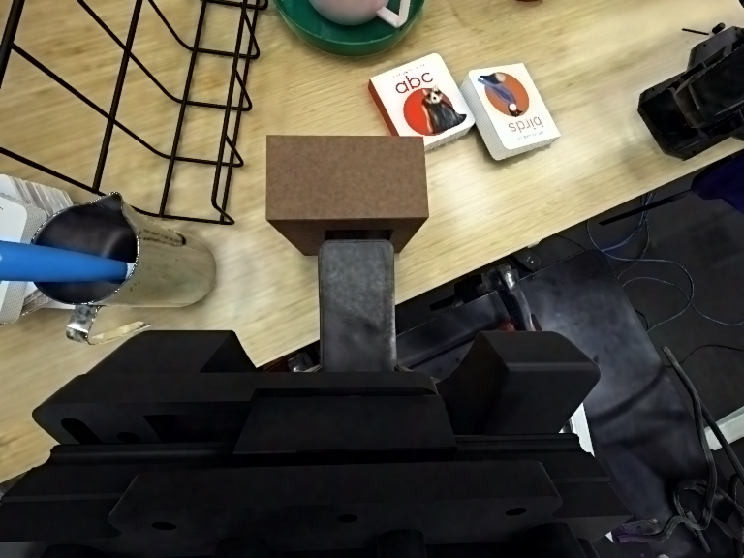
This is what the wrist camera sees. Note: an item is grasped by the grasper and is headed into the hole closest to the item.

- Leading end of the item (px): (355, 244)
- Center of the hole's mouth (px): (357, 235)
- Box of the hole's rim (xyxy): [323, 229, 394, 241]
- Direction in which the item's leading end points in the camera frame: [-0.04, -0.99, 0.16]
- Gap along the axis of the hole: 10.8 mm
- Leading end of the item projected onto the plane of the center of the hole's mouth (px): (354, 229)
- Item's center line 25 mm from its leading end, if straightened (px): (356, 278)

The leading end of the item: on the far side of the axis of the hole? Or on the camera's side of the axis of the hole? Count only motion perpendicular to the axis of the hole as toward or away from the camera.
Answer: Camera's side

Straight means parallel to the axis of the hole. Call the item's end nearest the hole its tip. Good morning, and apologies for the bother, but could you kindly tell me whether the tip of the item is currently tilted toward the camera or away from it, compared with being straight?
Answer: Away

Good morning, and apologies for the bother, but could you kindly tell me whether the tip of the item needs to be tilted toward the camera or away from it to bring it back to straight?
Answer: Toward

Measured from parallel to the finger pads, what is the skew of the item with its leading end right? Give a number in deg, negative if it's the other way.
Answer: -2
